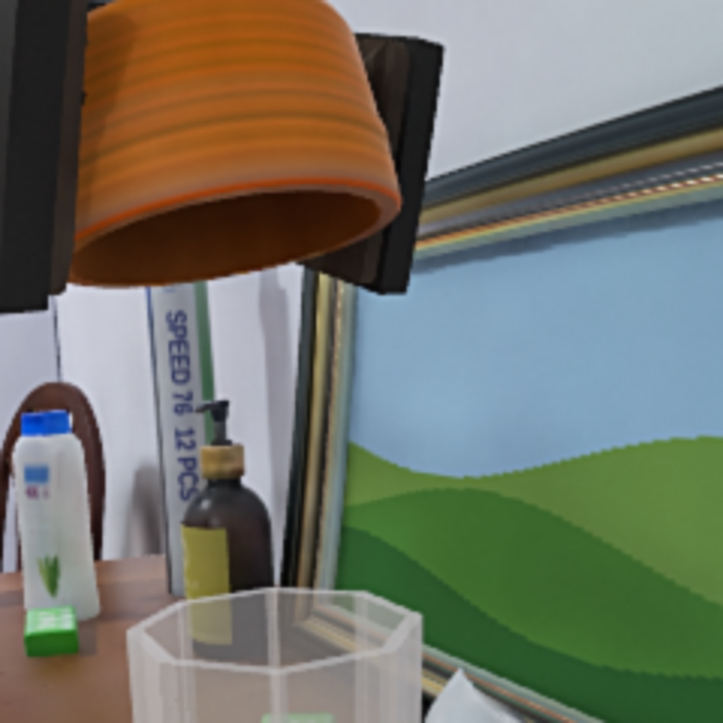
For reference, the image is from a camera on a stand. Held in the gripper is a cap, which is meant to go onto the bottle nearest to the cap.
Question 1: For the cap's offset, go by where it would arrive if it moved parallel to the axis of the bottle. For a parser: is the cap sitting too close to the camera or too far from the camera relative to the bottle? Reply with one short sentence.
It is too far from the camera.

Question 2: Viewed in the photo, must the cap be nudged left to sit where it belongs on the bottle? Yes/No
No

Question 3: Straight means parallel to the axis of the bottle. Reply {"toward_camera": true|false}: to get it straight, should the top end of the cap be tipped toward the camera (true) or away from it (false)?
{"toward_camera": true}

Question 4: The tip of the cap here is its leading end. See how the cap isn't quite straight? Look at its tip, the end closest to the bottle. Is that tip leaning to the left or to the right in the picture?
Right

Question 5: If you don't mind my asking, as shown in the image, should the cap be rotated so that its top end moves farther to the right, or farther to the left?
Its top end should move 6° farther to the right.

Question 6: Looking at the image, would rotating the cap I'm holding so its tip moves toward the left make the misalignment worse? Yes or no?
No
